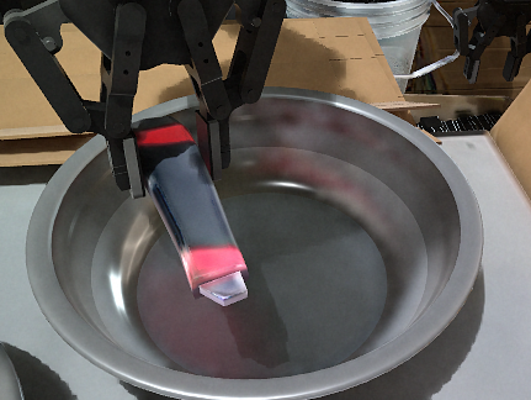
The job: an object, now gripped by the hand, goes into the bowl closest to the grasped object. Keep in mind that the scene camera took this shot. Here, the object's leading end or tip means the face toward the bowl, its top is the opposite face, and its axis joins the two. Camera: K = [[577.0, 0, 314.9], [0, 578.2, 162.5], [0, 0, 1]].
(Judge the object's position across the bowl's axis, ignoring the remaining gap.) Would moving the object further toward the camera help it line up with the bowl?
No
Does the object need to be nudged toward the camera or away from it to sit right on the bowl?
Away from it
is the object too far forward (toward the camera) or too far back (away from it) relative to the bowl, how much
too far forward, 8.6 mm
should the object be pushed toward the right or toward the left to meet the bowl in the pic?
toward the right
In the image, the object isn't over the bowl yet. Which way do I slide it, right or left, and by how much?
Right, 42.1 mm
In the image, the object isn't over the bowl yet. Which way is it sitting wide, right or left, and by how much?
Left, 42.1 mm
